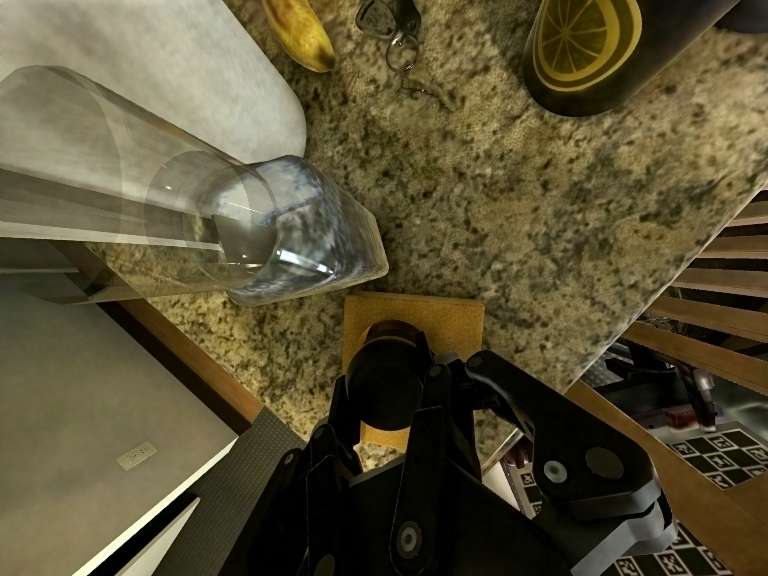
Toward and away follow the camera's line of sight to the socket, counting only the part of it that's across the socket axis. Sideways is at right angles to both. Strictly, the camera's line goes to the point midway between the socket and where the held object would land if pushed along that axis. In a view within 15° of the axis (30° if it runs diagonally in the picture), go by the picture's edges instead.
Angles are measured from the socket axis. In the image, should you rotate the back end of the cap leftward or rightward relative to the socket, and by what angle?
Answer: Leftward, 9°
